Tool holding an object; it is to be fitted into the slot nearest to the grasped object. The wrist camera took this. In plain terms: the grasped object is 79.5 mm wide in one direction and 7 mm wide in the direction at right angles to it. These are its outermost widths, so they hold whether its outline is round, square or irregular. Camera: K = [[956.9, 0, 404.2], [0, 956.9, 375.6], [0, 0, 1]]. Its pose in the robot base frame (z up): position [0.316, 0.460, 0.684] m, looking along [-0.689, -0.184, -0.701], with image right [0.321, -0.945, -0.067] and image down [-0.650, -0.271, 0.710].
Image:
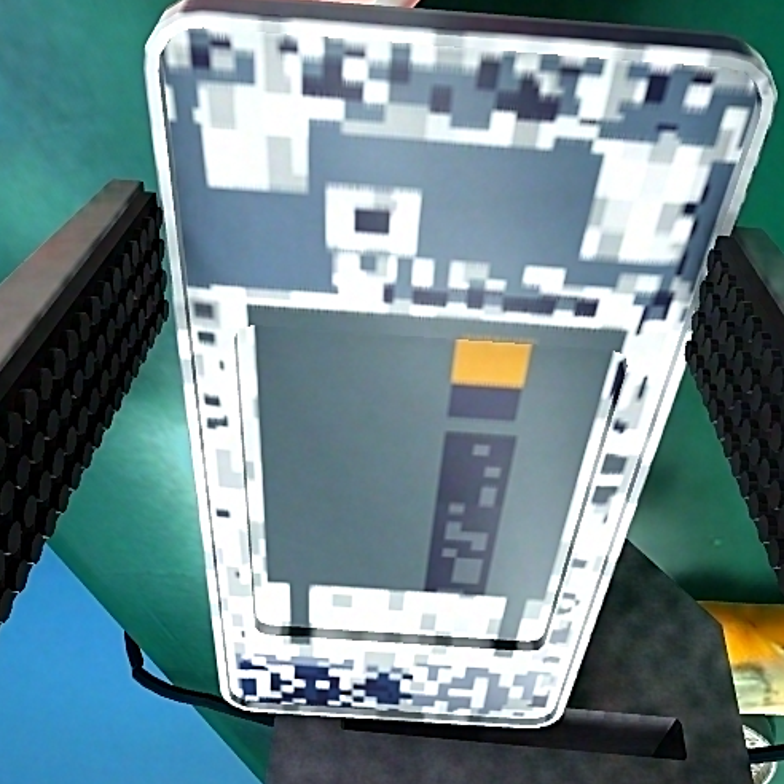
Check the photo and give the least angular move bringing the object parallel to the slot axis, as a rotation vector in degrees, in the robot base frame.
[1, -3, -2]
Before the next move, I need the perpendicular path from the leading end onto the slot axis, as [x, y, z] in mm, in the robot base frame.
[7.0, -28.9, 0.1]
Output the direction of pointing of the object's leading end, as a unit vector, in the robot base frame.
[-0.96, -0.26, 0.06]
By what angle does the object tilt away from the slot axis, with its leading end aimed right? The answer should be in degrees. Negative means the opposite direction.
2
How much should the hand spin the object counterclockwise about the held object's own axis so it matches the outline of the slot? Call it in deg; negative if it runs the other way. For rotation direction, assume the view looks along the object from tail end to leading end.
-1
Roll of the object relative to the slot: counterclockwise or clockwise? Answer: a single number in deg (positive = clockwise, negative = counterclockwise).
-1
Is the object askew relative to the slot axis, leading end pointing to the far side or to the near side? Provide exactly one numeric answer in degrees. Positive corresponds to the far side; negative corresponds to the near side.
-3
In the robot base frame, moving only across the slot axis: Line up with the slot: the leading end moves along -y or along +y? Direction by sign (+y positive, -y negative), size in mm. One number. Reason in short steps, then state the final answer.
Move right ≈ 29.0 mm, along [0.23, -0.95, 0.23]
Move to the far side ≈ 6.8 mm, along [0.05, -0.22, -0.97]
y: 29.0 × -0.95 + 6.8 × -0.22 = -29.0 mm
Final answer: -29.0
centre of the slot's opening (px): x=513, y=723
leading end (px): x=391, y=707
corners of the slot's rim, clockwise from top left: x=344, y=687, x=680, y=718, x=687, y=760, x=339, y=729
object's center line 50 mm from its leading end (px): x=405, y=583
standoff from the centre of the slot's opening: 1.6 mm
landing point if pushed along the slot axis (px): x=390, y=710
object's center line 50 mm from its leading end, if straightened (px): x=411, y=596
